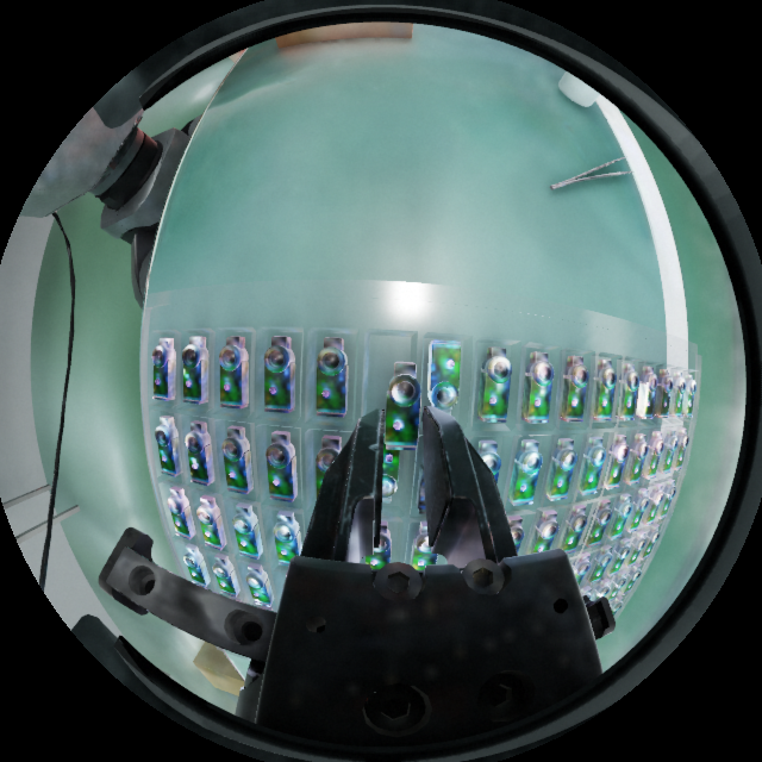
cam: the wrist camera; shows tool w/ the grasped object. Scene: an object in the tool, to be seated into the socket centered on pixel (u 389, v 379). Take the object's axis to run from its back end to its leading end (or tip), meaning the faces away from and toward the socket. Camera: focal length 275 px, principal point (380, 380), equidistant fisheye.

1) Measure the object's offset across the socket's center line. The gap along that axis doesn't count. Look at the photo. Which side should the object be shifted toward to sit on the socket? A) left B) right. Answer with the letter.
A
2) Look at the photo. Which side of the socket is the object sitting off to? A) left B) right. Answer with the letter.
B
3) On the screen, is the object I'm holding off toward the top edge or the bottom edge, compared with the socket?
bottom
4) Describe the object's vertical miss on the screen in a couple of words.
Too far down
